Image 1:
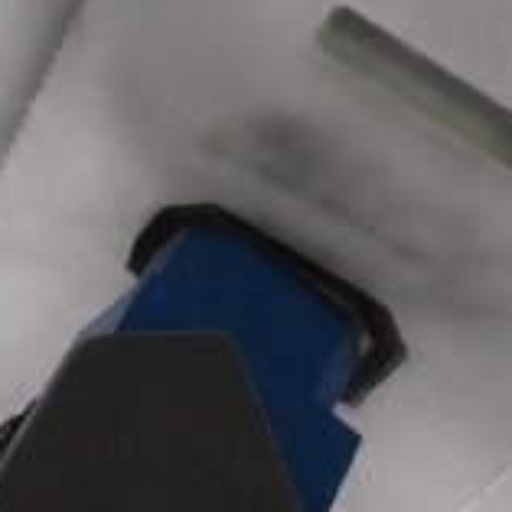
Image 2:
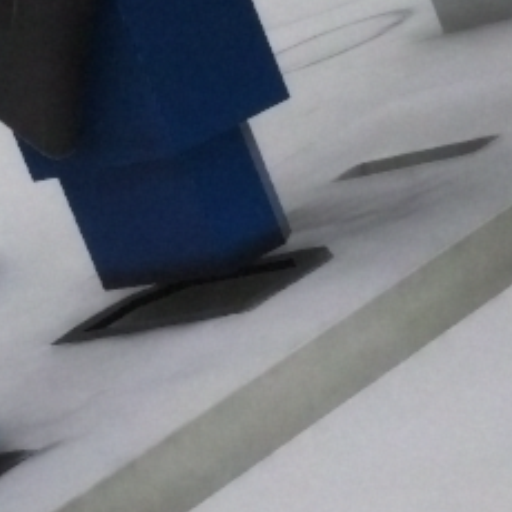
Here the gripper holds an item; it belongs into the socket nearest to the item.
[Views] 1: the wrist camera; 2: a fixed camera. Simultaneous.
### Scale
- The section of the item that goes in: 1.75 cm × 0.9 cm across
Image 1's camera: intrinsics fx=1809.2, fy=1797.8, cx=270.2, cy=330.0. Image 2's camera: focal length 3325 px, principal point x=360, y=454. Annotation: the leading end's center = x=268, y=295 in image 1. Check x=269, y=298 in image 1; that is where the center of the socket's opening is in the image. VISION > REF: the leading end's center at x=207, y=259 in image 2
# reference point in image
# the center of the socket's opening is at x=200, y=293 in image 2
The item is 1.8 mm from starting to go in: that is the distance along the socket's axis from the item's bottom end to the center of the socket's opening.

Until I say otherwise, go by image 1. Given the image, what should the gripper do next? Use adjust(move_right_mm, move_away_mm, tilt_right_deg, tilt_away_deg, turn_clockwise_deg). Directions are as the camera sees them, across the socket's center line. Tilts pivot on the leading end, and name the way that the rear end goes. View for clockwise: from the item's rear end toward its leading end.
adjust(0.2, 2.6, 1, 1, -10)

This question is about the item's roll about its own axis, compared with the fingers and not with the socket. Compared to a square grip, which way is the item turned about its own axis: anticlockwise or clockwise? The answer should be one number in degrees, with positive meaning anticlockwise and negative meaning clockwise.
-3.2
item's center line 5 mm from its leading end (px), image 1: x=244, y=338
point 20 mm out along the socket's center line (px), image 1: x=172, y=482
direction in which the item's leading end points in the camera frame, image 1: [0.37, -0.69, 0.62]
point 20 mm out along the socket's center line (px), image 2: x=103, y=54
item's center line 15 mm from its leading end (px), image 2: x=135, y=81
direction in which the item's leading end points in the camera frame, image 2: [0.36, 0.90, 0.23]
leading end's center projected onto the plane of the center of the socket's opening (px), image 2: x=216, y=281
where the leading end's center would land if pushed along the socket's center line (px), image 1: x=276, y=279
